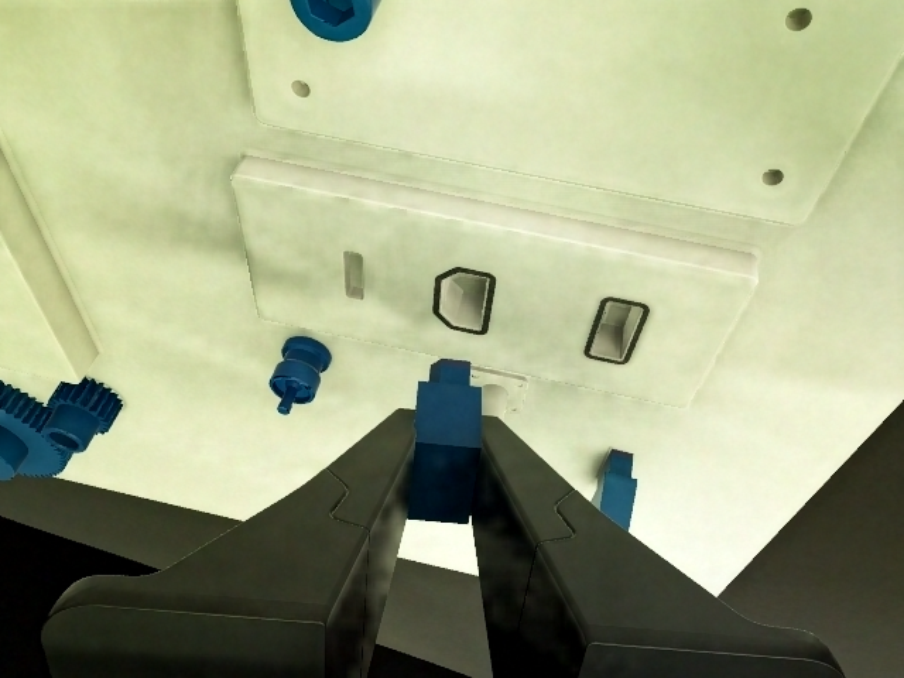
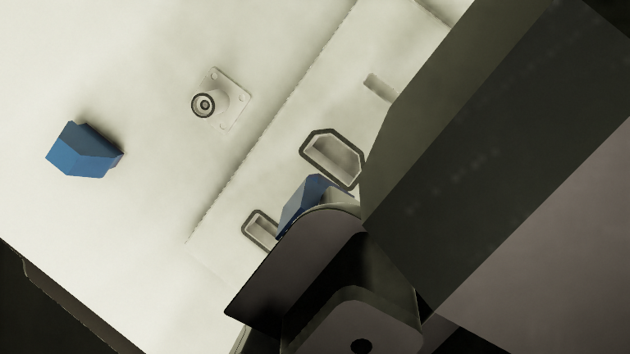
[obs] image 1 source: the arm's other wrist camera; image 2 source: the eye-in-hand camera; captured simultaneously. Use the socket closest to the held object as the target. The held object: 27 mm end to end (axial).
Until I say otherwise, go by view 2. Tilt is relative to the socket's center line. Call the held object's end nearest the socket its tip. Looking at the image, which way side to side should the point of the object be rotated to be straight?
Right
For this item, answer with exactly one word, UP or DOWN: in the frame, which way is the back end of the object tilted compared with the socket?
DOWN
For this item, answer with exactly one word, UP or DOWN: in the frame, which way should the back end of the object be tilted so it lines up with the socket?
UP
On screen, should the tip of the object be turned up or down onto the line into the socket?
down
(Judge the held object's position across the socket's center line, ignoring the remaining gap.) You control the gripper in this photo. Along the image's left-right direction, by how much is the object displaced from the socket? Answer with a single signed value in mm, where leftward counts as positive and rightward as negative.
-4 mm
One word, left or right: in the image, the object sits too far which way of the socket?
right
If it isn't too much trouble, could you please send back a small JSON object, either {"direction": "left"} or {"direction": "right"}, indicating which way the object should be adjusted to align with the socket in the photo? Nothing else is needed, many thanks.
{"direction": "left"}
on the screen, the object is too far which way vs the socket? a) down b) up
a
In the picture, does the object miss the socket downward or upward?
It misses downward in the picture.
